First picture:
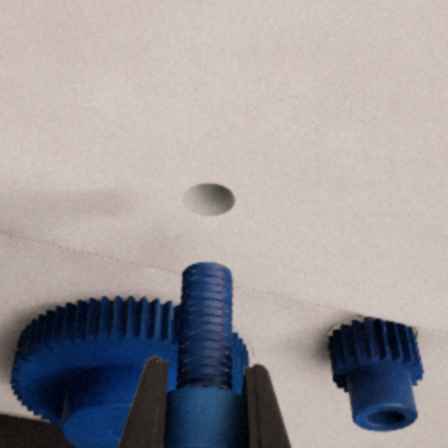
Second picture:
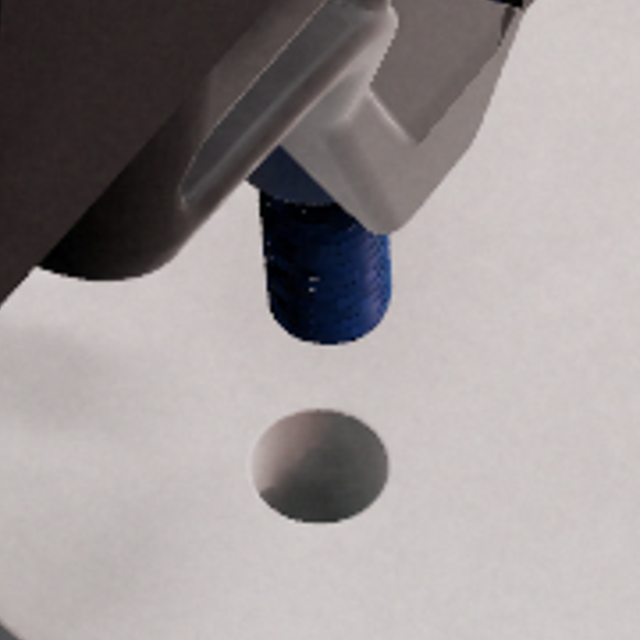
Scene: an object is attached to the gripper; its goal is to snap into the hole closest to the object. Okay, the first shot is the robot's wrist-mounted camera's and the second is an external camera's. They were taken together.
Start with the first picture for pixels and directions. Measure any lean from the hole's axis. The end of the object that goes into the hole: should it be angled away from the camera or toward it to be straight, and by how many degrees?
Away from the camera, 4°
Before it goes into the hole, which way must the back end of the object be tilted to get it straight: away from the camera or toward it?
The back end must be tilted 4° toward the camera.
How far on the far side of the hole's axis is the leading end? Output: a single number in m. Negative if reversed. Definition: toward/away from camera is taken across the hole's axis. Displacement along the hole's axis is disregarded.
-0.0018
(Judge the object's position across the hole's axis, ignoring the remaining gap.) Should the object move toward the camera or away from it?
away
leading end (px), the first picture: (207, 274)
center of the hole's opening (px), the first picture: (208, 200)
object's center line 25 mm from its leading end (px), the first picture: (202, 439)
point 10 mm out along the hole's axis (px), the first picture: (208, 247)
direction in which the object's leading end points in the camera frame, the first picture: [0.05, -0.76, 0.65]
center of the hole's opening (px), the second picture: (318, 465)
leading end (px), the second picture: (330, 298)
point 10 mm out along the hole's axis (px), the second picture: (319, 377)
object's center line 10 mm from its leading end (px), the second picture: (323, 212)
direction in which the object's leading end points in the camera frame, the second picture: [0.02, 0.58, 0.81]
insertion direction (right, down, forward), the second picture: [-0.02, 0.63, 0.77]
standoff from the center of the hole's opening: 0.0165 m
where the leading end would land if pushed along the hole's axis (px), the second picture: (329, 444)
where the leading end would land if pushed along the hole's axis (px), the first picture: (208, 194)
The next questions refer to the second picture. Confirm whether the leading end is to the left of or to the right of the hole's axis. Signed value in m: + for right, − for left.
0.0007
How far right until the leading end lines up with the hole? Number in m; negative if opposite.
-0.0007
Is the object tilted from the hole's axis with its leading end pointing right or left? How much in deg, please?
right, 3°
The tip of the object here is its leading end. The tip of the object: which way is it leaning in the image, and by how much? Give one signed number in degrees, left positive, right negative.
-3°
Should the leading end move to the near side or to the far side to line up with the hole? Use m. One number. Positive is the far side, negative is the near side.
-0.0017
